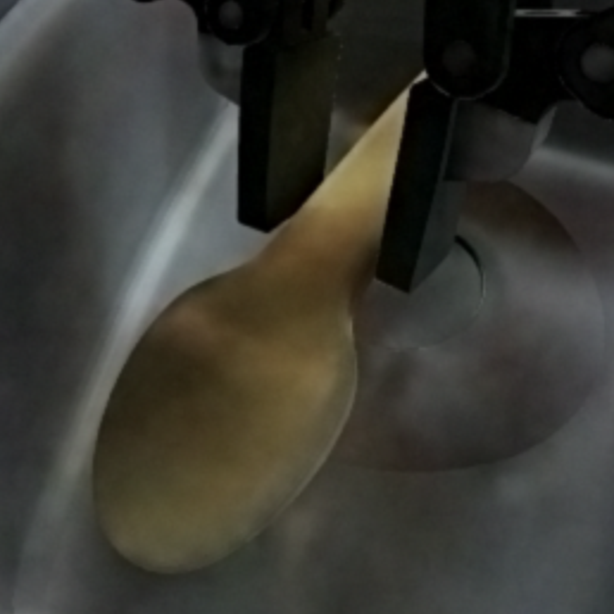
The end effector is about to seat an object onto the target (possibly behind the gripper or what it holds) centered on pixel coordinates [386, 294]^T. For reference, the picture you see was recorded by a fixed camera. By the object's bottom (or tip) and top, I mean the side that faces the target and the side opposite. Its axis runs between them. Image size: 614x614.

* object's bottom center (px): (372, 227)
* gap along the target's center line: 20 mm

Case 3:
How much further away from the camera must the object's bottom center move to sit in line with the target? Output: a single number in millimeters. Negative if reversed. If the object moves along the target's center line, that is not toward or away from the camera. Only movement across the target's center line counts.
-4

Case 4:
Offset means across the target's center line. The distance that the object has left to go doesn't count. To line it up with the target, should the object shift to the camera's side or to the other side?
the camera's side
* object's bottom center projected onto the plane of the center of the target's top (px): (380, 279)
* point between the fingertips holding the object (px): (345, 235)
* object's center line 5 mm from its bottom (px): (370, 212)

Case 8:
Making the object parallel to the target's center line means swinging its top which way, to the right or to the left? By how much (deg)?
1.5° left
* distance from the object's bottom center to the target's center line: 4 mm
